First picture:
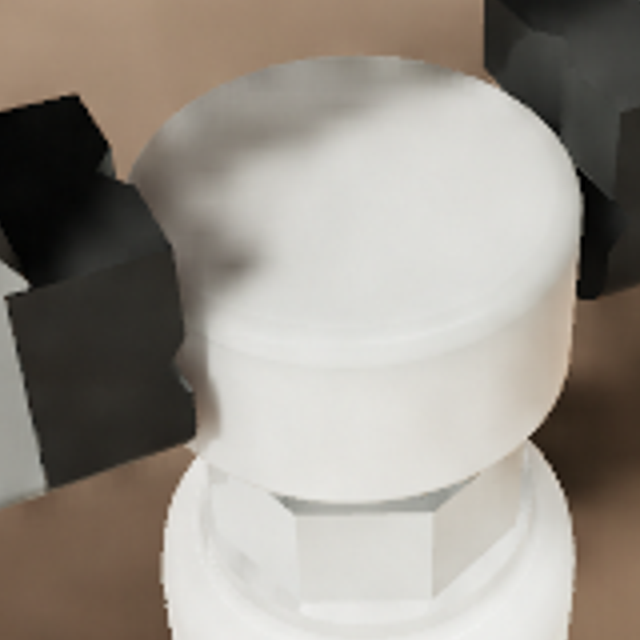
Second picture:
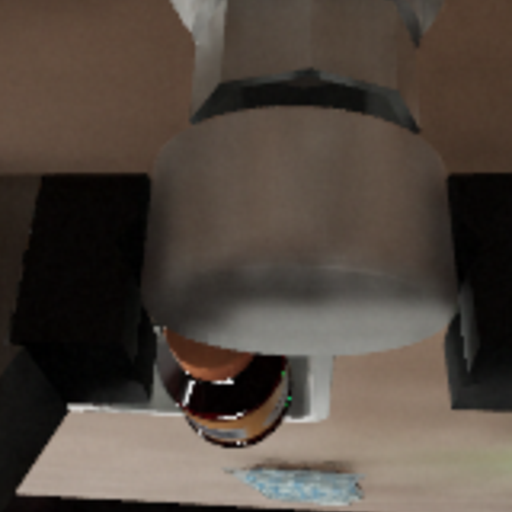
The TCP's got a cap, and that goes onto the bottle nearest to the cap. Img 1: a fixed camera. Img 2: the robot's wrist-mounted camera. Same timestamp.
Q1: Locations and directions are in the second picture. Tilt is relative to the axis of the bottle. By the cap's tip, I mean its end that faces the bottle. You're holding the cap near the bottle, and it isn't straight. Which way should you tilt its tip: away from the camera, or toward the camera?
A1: toward
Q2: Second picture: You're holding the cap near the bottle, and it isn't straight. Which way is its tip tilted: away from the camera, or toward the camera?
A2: away
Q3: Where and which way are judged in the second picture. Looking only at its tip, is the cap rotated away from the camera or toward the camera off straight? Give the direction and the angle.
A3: Away from the camera, 2°
